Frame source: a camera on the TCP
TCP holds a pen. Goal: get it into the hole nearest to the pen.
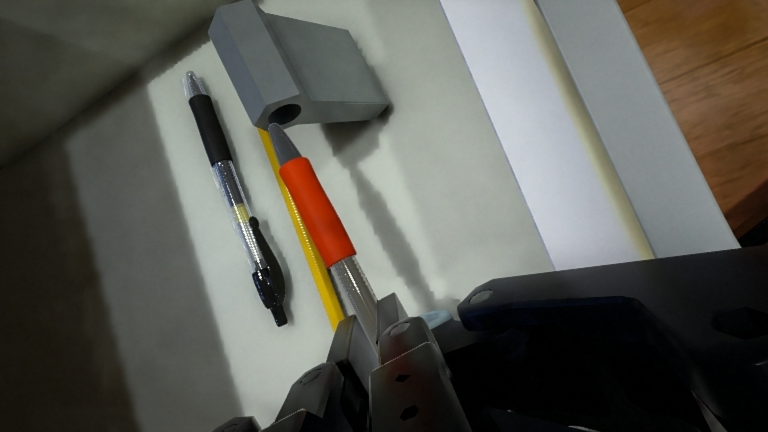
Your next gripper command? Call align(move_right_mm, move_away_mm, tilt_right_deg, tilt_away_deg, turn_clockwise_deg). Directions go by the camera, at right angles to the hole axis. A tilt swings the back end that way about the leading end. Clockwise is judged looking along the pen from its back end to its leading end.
align(5.5, -2.3, 0, 1, 0)
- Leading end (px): (273, 125)
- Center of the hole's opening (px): (284, 114)
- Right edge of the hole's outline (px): (301, 107)
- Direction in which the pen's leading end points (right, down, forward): [-0.47, -0.86, 0.19]
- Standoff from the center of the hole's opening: 1 mm
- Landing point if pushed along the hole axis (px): (272, 124)
